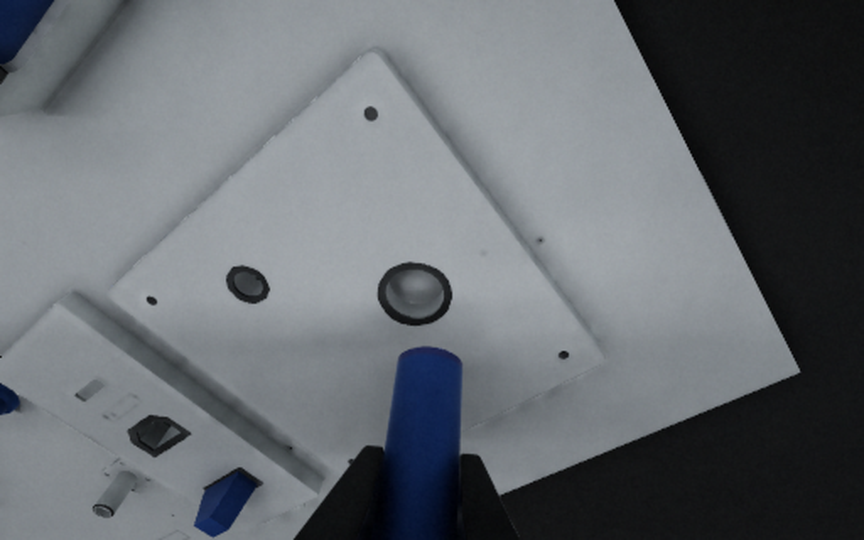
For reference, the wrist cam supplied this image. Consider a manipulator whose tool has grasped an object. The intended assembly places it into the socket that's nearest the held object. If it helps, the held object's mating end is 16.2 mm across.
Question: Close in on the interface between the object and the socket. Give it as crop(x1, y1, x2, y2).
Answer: crop(230, 100, 670, 540)
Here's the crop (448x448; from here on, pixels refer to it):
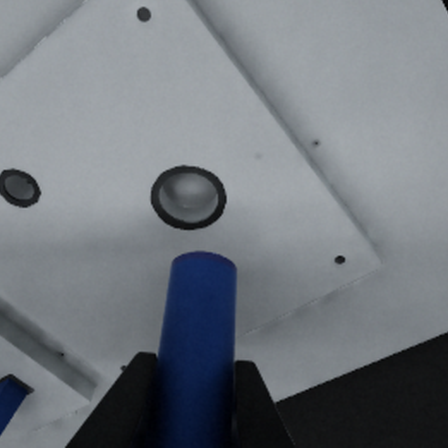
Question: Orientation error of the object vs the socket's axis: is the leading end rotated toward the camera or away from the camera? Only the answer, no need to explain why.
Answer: Toward
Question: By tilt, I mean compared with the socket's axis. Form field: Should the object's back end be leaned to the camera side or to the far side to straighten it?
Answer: The back end should be leaned 19° to the camera side.
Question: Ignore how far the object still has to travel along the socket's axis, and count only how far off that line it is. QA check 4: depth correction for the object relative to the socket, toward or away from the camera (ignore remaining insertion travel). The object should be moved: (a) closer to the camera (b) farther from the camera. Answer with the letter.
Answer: a
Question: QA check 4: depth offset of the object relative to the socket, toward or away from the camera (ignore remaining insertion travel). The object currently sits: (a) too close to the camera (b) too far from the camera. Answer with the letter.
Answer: b
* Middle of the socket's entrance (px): (188, 198)
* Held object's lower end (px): (204, 267)
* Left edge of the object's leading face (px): (170, 263)
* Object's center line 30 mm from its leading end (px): (192, 402)
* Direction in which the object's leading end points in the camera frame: [0.08, -0.75, 0.66]
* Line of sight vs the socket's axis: 33 deg
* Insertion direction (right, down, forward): [0.05, -0.50, 0.87]
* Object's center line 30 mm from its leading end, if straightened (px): (195, 377)
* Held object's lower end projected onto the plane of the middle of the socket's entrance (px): (208, 208)
